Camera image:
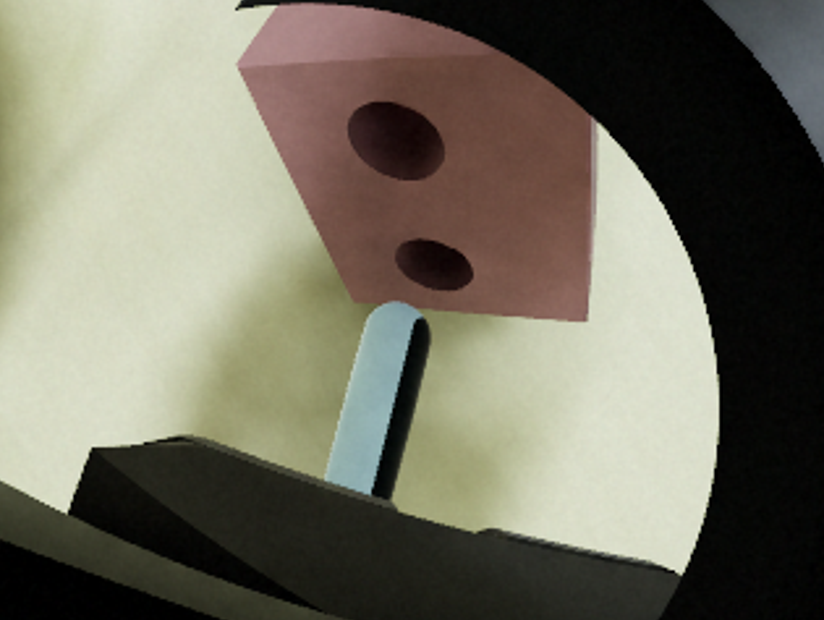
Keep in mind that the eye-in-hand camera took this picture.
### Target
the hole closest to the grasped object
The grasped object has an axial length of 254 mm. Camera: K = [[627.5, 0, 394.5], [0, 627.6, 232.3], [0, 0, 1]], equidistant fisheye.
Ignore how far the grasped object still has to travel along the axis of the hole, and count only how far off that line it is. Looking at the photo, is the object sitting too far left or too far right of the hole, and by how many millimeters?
Too far left, 3.5 mm

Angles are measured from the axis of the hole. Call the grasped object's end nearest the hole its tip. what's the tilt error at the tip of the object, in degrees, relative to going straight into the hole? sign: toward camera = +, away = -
-9°

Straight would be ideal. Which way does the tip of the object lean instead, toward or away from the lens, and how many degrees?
Away from the lens, 9°

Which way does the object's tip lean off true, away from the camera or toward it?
Away

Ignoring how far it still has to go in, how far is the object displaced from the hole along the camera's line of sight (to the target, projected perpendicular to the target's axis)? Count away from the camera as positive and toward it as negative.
+7.5 mm

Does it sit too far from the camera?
Yes.
